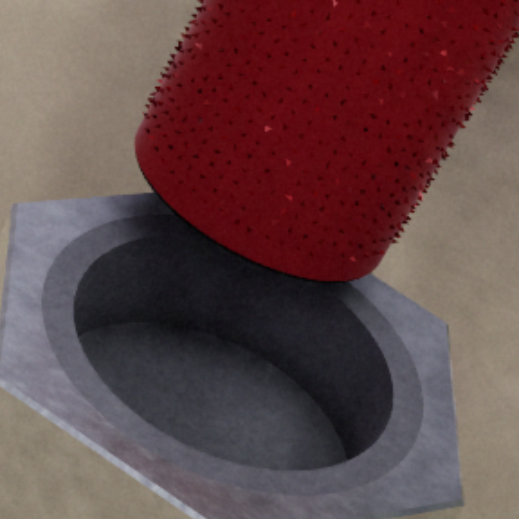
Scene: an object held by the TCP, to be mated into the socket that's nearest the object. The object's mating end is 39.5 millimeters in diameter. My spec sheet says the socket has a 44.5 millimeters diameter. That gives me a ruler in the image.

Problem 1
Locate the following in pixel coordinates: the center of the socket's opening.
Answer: x=235, y=348

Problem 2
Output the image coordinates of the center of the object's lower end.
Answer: x=257, y=199

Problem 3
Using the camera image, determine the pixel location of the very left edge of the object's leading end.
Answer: x=135, y=133

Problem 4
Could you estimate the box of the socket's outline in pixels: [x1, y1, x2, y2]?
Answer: [73, 235, 392, 470]

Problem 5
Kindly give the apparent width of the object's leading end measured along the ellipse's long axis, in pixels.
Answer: 275 px

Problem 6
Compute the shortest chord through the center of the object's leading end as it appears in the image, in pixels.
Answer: 121 px

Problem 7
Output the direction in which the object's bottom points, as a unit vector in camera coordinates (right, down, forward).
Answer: [-0.44, 0.76, 0.47]

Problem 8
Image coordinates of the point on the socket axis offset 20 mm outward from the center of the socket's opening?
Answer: x=288, y=234

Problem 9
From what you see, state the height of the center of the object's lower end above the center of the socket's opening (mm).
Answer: 7 mm

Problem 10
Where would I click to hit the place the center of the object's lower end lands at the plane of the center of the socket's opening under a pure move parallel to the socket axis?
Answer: x=241, y=234

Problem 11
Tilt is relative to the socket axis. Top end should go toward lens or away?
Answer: toward

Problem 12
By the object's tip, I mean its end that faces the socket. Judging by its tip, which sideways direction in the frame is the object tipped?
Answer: Left

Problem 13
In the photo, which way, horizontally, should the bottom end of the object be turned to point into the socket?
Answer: Right

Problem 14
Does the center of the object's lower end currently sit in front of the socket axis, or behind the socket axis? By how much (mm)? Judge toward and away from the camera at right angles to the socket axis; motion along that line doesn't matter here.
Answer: behind, 24 mm

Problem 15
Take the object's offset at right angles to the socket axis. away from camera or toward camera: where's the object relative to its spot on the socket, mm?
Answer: away from camera, 24 mm

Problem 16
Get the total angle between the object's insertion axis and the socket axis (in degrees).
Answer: 9 degrees
